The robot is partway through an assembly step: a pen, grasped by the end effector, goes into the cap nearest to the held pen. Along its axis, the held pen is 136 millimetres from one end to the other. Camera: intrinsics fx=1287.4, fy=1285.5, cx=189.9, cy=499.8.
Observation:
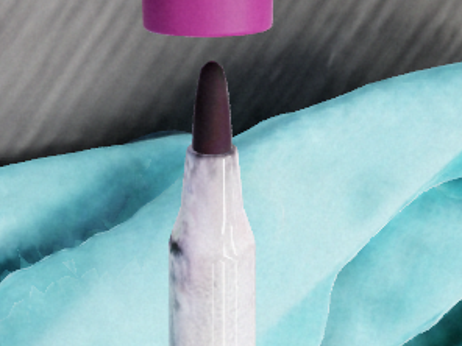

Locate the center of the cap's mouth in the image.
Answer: x=207, y=28
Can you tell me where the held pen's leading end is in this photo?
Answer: x=212, y=62
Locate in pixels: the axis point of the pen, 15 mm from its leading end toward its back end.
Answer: x=211, y=229
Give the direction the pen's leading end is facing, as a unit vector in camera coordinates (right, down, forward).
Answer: [-0.01, -0.82, -0.57]
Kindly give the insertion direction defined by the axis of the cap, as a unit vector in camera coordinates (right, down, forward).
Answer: [-0.01, -0.89, -0.46]
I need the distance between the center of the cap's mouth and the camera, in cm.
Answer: 11.4 cm
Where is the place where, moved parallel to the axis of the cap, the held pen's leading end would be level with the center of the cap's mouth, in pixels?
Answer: x=212, y=28
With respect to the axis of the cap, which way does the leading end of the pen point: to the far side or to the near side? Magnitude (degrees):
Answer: 8° to the near side
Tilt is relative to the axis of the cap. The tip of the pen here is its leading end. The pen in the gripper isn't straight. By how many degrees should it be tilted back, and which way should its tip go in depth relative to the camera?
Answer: 8°, tip away from the camera
